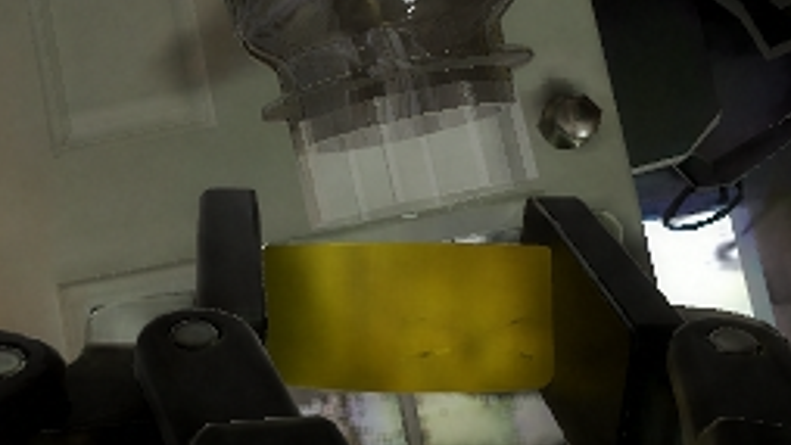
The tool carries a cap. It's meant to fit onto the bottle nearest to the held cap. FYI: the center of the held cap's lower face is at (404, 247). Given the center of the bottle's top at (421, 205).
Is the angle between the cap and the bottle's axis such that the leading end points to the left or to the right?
right
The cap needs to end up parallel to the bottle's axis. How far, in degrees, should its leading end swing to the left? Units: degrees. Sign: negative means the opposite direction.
11.2
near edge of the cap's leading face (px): (401, 242)
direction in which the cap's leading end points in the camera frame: [0.01, -0.99, 0.13]
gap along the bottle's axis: 4.8 mm
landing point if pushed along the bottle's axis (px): (395, 208)
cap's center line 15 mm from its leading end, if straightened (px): (430, 370)
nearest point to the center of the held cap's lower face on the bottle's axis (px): (430, 242)
